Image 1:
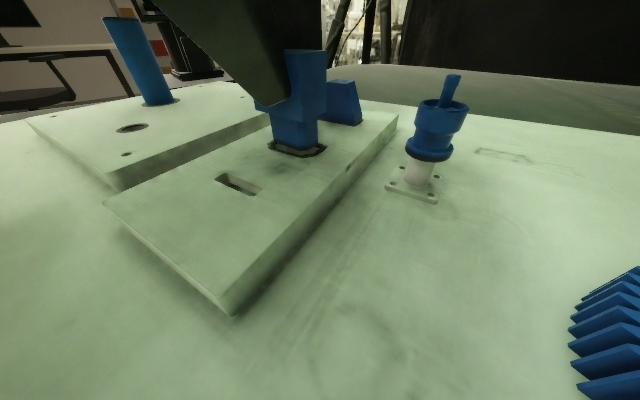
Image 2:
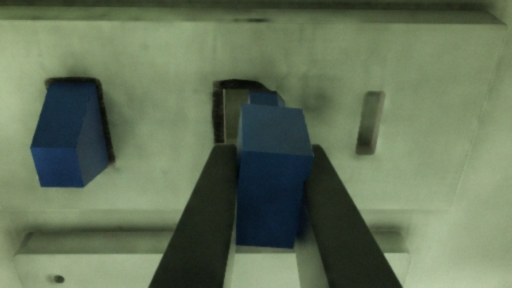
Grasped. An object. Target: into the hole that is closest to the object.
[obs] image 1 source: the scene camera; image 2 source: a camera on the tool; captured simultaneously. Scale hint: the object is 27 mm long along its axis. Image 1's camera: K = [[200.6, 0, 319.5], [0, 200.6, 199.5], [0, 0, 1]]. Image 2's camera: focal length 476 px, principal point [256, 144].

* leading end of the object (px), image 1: [293, 142]
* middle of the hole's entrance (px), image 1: [295, 146]
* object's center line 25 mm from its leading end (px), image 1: [284, 58]
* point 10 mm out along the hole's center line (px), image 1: [292, 120]
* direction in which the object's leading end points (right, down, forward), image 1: [0.02, 0.76, 0.65]
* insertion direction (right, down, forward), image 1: [0.01, 0.77, 0.64]
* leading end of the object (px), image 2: [262, 123]
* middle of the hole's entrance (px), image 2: [245, 125]
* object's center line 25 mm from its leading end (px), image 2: [269, 197]
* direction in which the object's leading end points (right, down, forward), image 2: [-0.03, -0.55, 0.84]
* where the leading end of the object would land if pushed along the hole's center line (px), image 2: [262, 115]
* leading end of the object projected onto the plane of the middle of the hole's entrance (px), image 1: [294, 152]

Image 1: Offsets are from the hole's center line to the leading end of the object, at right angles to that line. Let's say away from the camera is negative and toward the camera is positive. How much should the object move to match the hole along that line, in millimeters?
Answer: -5 mm

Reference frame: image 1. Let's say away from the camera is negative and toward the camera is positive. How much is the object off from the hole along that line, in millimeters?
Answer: +5 mm

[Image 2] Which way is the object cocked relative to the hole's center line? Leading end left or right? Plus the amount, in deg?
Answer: left, 0.6 degrees
